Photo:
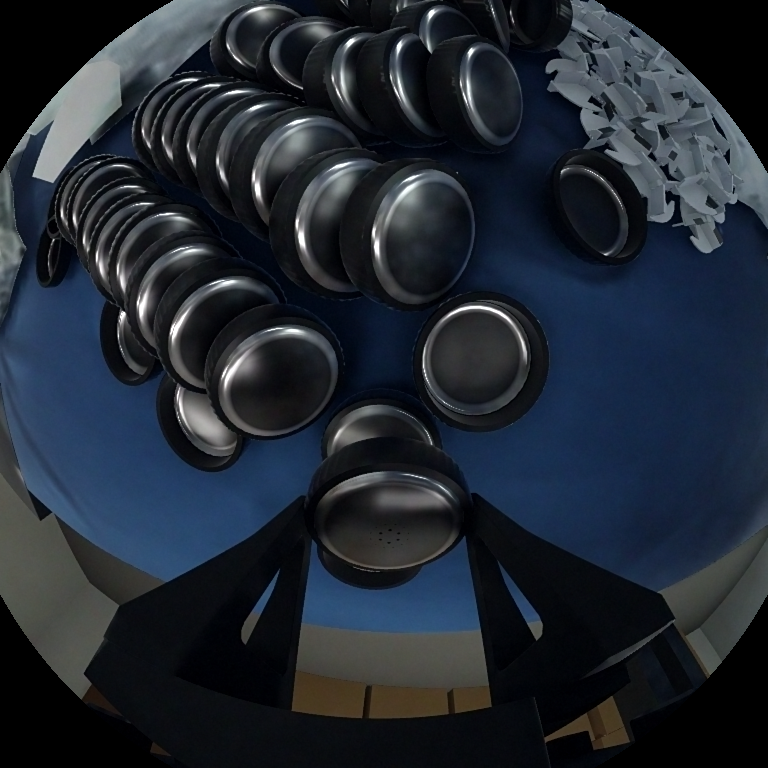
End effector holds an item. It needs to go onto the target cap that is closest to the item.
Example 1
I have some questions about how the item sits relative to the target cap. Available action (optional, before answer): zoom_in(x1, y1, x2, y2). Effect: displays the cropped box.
zoom_in(260, 400, 480, 620)
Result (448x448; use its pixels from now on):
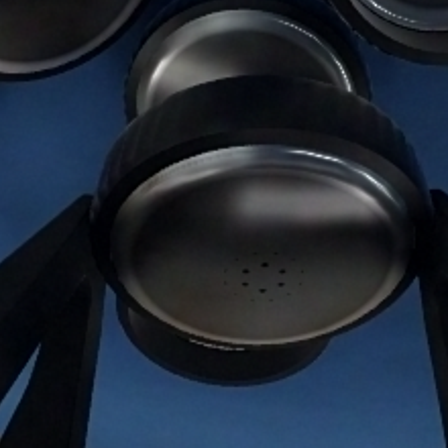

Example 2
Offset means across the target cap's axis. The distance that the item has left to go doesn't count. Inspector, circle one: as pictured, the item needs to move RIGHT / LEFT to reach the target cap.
Left

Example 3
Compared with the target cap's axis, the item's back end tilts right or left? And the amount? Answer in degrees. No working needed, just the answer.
Right, 5°

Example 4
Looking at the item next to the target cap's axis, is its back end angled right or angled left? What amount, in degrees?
Right, 5°

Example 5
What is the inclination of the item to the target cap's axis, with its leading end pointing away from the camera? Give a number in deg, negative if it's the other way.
-7

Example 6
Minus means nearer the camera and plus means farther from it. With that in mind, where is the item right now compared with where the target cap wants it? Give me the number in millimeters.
+1.9 mm

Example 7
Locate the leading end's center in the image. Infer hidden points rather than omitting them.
(260, 207)

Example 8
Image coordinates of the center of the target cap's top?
(244, 122)

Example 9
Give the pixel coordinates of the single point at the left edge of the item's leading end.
(99, 195)

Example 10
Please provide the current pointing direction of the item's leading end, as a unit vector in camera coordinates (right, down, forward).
[-0.02, -0.37, 0.93]

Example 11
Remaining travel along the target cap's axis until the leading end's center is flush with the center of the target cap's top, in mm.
27.7 mm

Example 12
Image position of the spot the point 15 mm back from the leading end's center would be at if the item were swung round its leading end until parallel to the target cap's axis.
(256, 262)

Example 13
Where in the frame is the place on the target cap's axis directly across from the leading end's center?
(234, 196)

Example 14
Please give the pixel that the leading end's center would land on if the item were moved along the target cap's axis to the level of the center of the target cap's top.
(266, 132)
